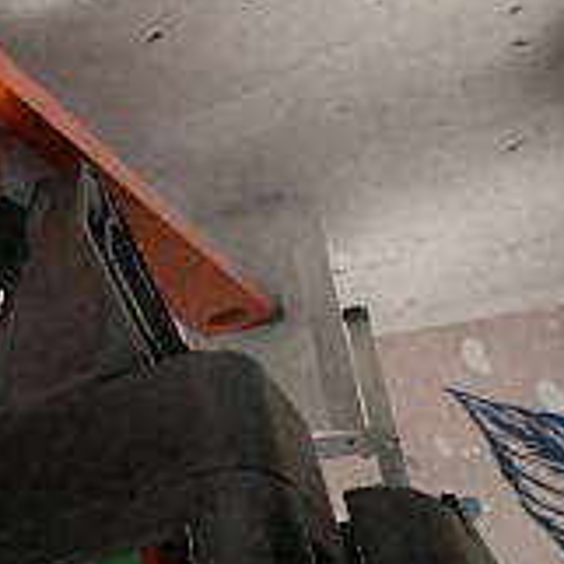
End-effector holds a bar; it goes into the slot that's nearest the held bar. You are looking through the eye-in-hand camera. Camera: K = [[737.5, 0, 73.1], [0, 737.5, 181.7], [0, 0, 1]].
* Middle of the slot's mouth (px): [248, 314]
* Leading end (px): [236, 316]
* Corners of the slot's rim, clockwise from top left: [214, 308], [280, 293], [285, 321], [218, 335]
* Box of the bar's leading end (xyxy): [200, 291, 274, 340]
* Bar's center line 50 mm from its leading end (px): [177, 271]
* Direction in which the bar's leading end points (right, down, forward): [0.50, 0.39, 0.77]

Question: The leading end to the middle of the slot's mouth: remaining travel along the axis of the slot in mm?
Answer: Hard to tell from this far: roughly 0 to 18 mm. A closer look would help.
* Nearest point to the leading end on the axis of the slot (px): [234, 311]
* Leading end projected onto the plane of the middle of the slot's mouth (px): [250, 319]

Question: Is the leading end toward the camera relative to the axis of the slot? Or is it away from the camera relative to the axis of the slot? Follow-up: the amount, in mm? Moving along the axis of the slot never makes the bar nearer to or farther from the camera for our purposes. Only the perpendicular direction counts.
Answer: Toward, 1.0 mm

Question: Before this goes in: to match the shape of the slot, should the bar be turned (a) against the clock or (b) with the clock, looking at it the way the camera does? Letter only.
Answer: b

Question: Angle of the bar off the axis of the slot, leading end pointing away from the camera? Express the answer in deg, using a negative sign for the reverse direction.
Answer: 6

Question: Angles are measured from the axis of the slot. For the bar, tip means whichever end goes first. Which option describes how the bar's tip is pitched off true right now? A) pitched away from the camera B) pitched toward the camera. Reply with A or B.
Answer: A

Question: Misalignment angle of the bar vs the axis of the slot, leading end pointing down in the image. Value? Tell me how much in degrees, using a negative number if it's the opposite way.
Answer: 9

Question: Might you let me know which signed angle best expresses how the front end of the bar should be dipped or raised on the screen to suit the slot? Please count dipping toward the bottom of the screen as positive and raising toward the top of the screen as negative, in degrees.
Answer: -9°
